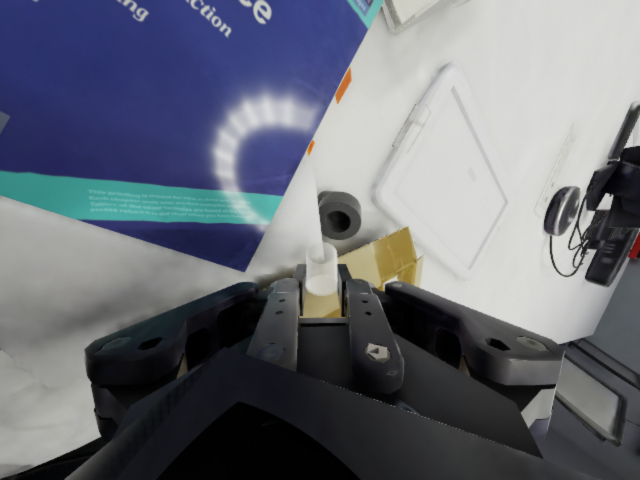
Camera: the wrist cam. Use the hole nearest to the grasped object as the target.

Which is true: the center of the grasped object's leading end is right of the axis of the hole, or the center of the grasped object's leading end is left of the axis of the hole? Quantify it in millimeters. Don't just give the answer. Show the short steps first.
Leading end at (321, 253), hole at (337, 222)
Gap along the axis ≈ 52.8 mm
Pushed straight in, it lands at (330, 217)
Its miss has a component of 7.9 px left
Scale that way ≈ 1.0 px/mm
Offset = 7.9 / 1.0 = 7.9 mm
Answer: left, 7.9 mm
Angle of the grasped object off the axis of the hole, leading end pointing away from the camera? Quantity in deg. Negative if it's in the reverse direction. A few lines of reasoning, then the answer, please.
Leading end at (321, 253)
30 mm back along its center line: (322, 283)
If it were straight, that would be at (314, 283)
The difference has a component of 1.0 px closer to the camera
At about 0.92 px/mm, that's 1.0 / 0.92 = 1.1 mm
Its rear end leans asin(1.1 / 30) = 2° that way, so its leading end points farther from the camera
Answer: 2
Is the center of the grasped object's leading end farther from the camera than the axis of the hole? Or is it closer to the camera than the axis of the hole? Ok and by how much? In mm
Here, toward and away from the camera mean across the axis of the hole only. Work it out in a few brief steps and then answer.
Leading end at (321, 253), hole at (337, 222)
Gap along the axis ≈ 52.8 mm
Pushed straight in, it lands at (330, 217)
Its miss has a component of 2.8 px closer to the camera
Scale that way ≈ 0.84 px/mm
Offset = 2.8 / 0.84 = 3.3 mm
Answer: closer, 3.3 mm
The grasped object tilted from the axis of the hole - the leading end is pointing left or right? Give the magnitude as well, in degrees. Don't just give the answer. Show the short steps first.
Leading end at (321, 253)
30 mm back along its center line: (322, 283)
If it were straight, that would be at (314, 283)
The difference has a component of 7.2 px right
At about 1.48 px/mm, that's 7.2 / 1.48 = 4.9 mm
Its rear end leans asin(4.9 / 30) = 9° that way, so its leading end points left
Answer: left, 9 deg
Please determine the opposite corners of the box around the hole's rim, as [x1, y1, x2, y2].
[324, 211, 350, 232]
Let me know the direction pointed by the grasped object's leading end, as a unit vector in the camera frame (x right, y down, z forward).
[0.00, -0.62, 0.78]
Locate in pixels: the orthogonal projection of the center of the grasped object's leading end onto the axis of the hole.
(330, 258)
